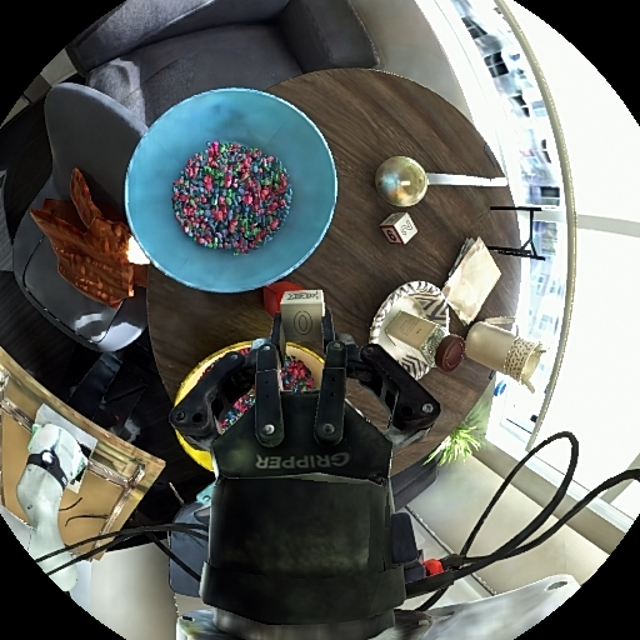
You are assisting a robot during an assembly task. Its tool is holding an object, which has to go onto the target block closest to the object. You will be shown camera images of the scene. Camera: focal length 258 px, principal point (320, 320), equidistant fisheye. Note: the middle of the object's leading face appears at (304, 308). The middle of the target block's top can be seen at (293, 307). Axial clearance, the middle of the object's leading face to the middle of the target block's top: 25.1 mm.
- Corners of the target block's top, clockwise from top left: (276, 293), (307, 289), (308, 320), (278, 325)
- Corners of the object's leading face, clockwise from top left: (284, 290), (322, 289), (323, 324), (287, 325)
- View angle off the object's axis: 21°
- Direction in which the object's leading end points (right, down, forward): [-0.03, -0.39, 0.92]
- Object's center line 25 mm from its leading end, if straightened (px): (316, 316)
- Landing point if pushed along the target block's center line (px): (294, 301)
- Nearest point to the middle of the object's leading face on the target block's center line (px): (302, 314)

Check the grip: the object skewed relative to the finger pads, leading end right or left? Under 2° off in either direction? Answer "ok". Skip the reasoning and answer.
ok

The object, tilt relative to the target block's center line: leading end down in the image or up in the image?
Up

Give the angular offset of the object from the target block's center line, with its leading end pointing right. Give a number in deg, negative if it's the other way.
22

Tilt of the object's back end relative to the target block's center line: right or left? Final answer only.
Left

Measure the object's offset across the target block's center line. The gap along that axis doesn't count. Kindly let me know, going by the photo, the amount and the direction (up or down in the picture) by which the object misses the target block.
Up, 5 mm
